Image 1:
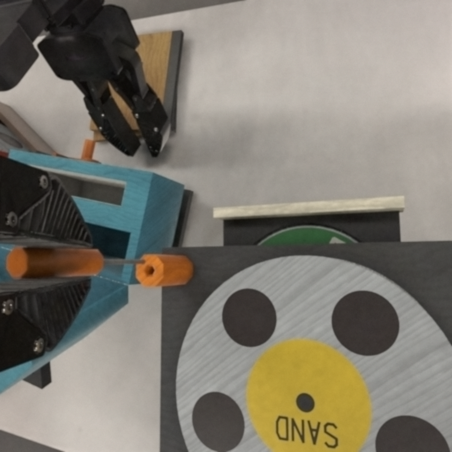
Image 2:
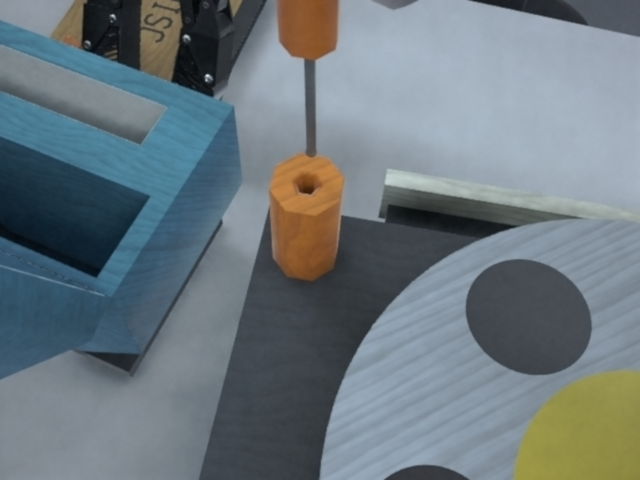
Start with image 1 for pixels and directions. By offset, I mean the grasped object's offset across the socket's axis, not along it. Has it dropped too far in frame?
No
